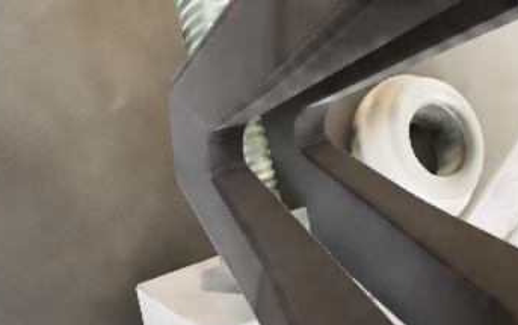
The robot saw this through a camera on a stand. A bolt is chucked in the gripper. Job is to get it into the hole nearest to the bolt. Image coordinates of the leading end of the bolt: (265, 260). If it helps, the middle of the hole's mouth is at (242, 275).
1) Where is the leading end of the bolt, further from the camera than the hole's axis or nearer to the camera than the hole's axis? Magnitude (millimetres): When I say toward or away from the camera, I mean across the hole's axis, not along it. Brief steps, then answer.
Leading end at (265, 260), hole at (242, 275)
Gap along the axis ≈ 2.8 mm
Pushed straight in, it lands at (265, 276)
Its miss has a component of 3.7 px nearer to the camera
Scale that way ≈ 2.21 px/mm
Offset = 3.7 / 2.21 = 1.7 mm
Answer: 1.7 mm nearer
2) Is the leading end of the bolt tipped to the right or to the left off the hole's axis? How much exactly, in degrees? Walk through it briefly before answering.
Leading end at (265, 260)
30 mm back along its center line: (218, 57)
If it were straight, that would be at (256, 31)
The difference has a component of 40.9 px to the left
At about 7.73 px/mm, that's 40.9 / 7.73 = 5.3 mm
Its back end leans asin(5.3 / 30) = 10° that way, so its leading end points to the right
Answer: 10 degrees right
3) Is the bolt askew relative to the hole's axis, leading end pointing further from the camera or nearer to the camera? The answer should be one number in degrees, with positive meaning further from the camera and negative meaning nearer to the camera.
-13
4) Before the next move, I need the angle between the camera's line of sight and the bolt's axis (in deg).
83
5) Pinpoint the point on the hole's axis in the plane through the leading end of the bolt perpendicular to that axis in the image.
(241, 259)
